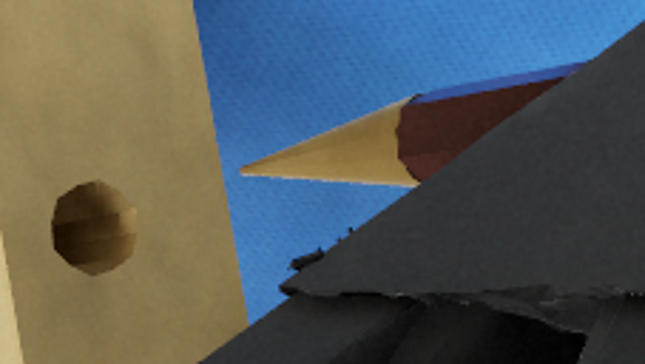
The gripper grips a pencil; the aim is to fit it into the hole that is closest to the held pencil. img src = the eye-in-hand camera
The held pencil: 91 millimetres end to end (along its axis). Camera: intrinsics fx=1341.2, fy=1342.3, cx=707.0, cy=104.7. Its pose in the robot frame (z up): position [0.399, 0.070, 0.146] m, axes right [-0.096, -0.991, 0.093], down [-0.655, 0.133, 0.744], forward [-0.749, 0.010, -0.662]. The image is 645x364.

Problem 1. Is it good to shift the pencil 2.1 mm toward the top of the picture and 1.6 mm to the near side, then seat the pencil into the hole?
No. That move goes the wrong way. Move the pencil 2.1 mm toward the bottom of the picture and 1.6 mm to the near side. Then guide it straight in.
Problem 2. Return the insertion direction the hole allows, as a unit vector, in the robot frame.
[-0.43, 0.85, -0.31]
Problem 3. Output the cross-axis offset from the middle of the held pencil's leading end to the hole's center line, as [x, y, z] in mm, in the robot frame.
[-0.5, 0.7, 2.5]
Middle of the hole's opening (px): (95, 227)
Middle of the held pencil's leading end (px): (242, 170)
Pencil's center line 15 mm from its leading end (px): (380, 148)
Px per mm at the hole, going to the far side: 11.1
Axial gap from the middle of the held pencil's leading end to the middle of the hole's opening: 17.9 mm
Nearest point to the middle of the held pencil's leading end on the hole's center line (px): (230, 201)
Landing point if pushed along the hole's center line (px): (107, 199)
